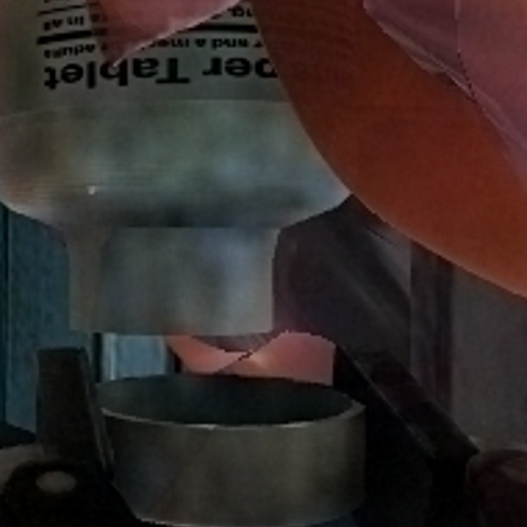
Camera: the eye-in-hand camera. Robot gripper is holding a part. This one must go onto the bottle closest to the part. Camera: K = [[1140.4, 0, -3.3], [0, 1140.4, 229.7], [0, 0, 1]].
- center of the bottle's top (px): (170, 328)
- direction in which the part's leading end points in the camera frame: [-0.01, -1.00, -0.05]
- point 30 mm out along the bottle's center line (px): (171, 523)
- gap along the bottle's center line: 8.5 mm
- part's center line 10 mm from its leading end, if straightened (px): (218, 469)
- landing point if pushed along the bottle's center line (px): (217, 336)

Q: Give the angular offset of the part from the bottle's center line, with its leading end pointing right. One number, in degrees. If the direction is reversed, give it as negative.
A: 0

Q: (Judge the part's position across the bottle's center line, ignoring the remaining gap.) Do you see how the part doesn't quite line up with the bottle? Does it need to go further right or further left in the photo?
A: It needs to go further left.

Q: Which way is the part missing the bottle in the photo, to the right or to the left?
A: It's missing it to the right.

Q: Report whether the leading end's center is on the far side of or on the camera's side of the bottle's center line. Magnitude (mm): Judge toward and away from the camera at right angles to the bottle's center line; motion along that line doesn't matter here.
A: Can't tell exactly from this view: somewhere between 21.0 mm to the camera's side and 5.0 mm to the far side. I'd look again from closer, or from another side.

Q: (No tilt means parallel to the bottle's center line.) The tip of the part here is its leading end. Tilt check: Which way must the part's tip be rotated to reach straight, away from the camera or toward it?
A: The tip must be rotated 4° away from the camera.

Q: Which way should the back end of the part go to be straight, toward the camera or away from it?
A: Toward the camera, by 4°.
